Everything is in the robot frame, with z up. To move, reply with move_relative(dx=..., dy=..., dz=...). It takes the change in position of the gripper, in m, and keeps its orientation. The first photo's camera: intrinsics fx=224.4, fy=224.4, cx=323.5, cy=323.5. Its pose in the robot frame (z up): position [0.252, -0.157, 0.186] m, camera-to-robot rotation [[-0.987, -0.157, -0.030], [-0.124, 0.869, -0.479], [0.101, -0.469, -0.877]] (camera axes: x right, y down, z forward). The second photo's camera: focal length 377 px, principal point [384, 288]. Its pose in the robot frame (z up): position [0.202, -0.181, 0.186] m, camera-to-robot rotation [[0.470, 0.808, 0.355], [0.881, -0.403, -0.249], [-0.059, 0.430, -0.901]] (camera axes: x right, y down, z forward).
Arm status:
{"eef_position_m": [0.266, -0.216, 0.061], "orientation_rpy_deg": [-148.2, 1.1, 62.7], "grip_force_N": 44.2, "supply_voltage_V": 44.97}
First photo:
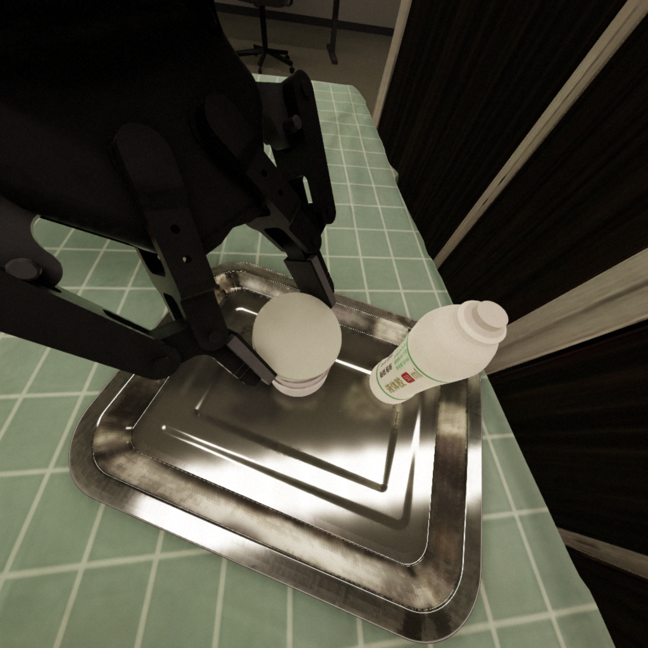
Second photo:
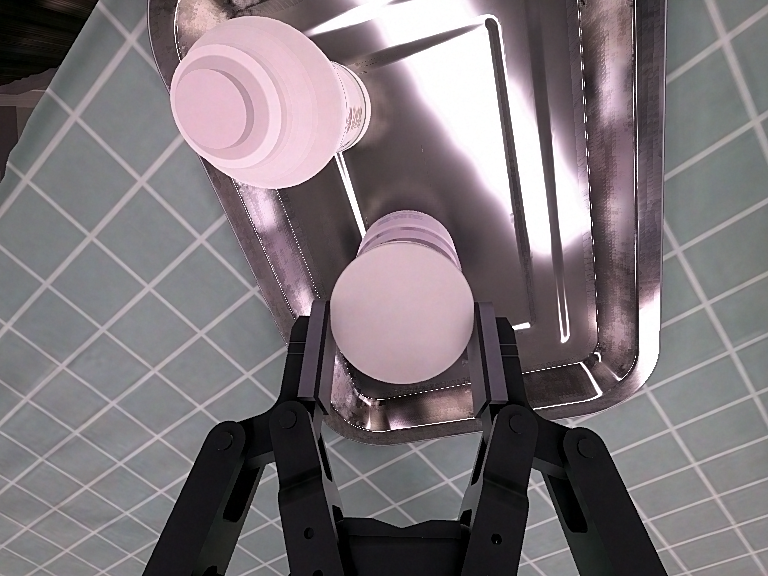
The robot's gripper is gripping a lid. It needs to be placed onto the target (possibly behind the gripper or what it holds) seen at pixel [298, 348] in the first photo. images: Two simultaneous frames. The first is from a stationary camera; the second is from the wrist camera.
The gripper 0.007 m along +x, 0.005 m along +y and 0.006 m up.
move_relative(dx=0.007, dy=0.005, dz=0.006)
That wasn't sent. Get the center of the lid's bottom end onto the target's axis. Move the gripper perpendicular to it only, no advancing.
move_relative(dx=-0.002, dy=0.003, dz=0.000)
